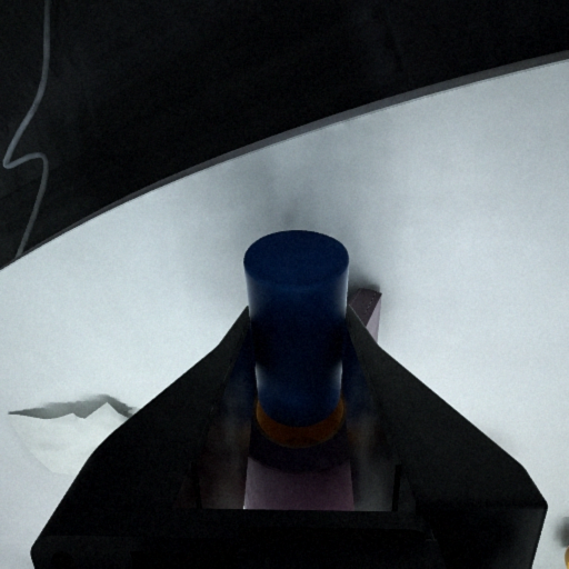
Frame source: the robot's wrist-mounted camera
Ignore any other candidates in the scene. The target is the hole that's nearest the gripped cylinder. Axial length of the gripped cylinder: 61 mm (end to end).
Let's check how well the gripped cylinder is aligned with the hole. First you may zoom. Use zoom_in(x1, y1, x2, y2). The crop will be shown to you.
zoom_in(160, 190, 470, 500)
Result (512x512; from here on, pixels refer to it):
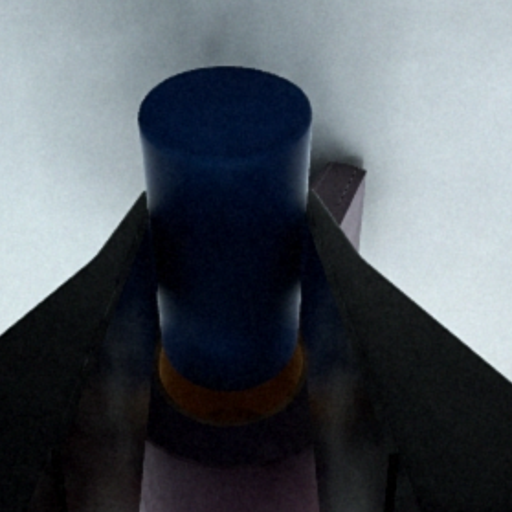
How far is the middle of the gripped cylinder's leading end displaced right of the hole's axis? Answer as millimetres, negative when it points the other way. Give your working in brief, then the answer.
Leading end at [230, 336], hole at [231, 359]
Gap along the axis ≈ 1.1 mm
Pushed straight in, it lands at [230, 339]
Its miss has a component of 0.1 px left
Scale that way ≈ 4.54 px/mm
Offset = 0.1 / 4.54 = 0.0 mm
So: 0.0
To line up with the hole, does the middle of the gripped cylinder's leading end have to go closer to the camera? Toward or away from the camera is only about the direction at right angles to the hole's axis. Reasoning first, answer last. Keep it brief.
Leading end at [230, 336], hole at [231, 359]
Gap along the axis ≈ 1.1 mm
Pushed straight in, it lands at [230, 339]
Its miss has a component of 19.4 px farther from the camera
Scale that way ≈ 3.55 px/mm
Offset = 19.4 / 3.55 = 5.5 mm
So: yes
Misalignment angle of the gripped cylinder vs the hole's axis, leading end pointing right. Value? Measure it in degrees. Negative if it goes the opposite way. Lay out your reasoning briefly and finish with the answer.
Leading end at [230, 336]
50 mm back along its center line: [227, 157]
If it were straight, that would be at [222, 148]
The difference has a component of 4.1 px right
At about 5.51 px/mm, that's 4.1 / 5.51 = 0.7 mm
Its back end leans asin(0.7 / 50) = 1° that way, so its leading end points left
So: -1
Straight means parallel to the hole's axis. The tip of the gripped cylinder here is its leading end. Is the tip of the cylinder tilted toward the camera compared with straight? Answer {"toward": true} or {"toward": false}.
{"toward": false}
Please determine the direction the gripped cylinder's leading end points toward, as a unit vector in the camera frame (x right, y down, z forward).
[0.03, 0.80, 0.60]
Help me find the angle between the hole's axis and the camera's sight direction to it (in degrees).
40
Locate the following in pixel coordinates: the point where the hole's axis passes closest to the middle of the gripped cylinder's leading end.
[231, 355]
